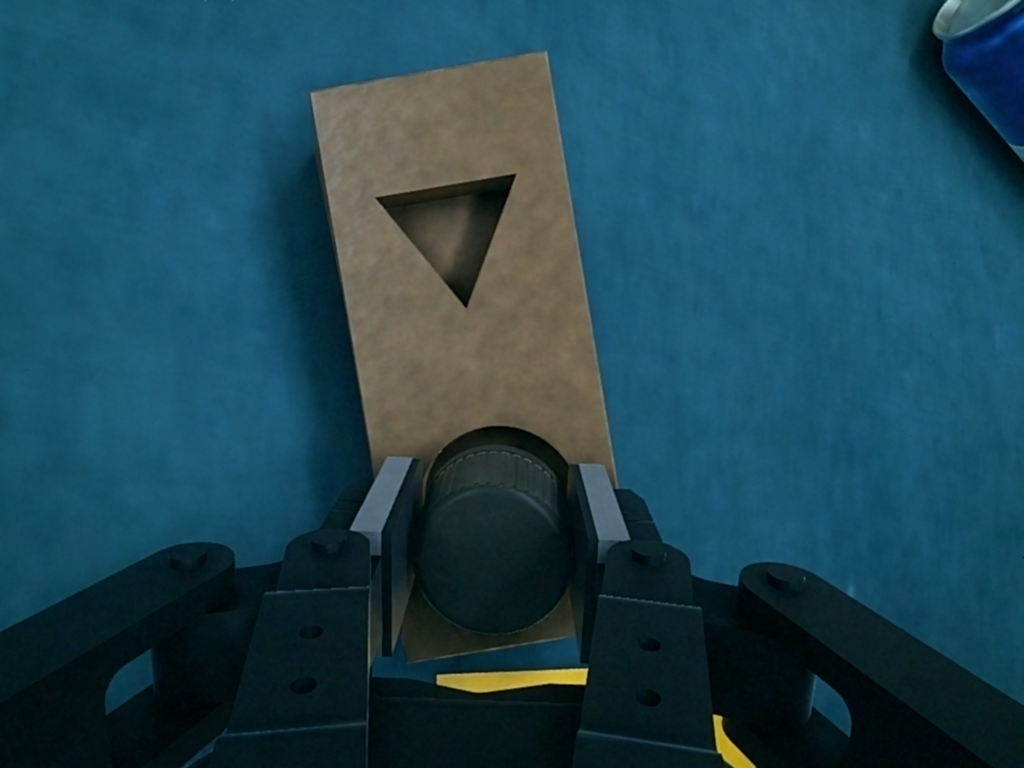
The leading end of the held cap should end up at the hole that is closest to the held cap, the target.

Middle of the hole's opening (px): [500, 511]
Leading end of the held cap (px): [496, 516]
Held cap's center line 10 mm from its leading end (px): [494, 539]
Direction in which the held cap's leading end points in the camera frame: [0.02, -0.27, 0.96]
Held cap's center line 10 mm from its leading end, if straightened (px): [495, 526]
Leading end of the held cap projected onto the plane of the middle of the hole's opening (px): [497, 510]
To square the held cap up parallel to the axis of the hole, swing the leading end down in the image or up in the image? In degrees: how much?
14° down
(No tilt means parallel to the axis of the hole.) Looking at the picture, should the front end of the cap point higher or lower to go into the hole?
lower
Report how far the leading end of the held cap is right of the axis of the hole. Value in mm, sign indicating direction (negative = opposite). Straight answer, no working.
-0.6
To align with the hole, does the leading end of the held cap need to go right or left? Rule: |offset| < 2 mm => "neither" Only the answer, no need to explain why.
neither
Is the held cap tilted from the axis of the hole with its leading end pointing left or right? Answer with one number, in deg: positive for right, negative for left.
1
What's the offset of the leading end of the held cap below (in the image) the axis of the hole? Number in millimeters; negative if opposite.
-0.2
